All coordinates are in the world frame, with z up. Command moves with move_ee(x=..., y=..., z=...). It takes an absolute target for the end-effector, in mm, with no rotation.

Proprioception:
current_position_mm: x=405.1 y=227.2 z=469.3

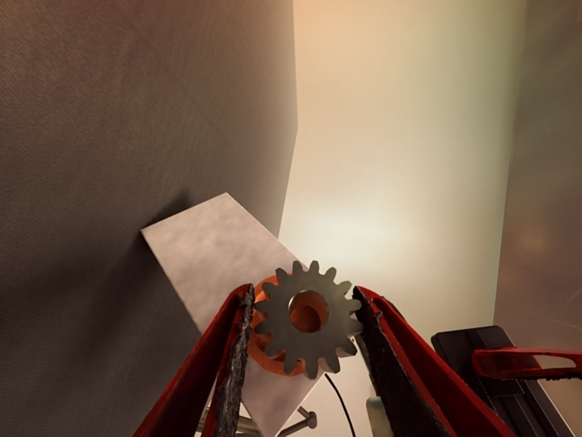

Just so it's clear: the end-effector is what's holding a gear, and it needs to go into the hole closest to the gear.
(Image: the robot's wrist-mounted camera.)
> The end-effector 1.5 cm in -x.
move_ee(x=390.1, y=227.2, z=469.3)
